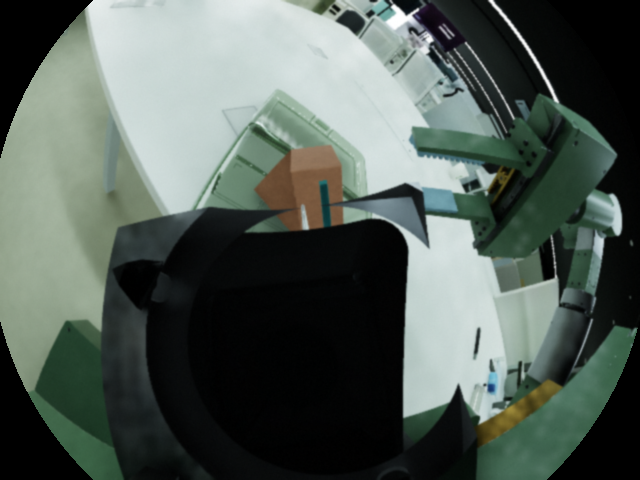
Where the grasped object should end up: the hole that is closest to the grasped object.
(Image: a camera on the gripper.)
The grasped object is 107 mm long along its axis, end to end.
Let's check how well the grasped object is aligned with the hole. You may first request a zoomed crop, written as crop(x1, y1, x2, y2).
crop(240, 160, 390, 310)
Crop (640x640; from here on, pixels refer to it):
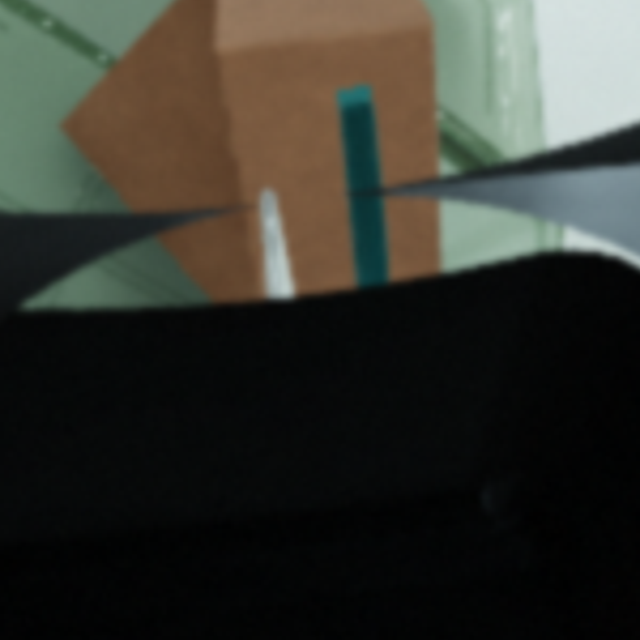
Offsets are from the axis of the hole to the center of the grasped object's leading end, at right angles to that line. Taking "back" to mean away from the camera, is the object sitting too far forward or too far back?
too far forward
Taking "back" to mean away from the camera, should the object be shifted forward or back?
back
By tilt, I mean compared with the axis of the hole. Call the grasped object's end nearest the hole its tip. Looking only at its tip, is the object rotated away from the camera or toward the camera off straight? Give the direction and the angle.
Toward the camera, 24°
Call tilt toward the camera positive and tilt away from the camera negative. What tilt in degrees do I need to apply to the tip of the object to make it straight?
-24°
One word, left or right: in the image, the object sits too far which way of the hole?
left
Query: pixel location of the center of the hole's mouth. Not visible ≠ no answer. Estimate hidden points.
(370, 248)
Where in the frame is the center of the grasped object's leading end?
(284, 282)
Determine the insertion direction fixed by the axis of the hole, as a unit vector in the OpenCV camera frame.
[-0.10, -0.65, 0.75]
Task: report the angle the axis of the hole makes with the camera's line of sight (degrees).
36
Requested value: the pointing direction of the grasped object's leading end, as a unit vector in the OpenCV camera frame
[-0.13, -0.90, 0.41]
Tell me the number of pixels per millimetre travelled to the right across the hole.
6.1
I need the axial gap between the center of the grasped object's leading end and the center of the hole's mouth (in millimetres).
14
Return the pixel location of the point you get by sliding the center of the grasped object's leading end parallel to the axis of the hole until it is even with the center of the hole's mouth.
(279, 228)
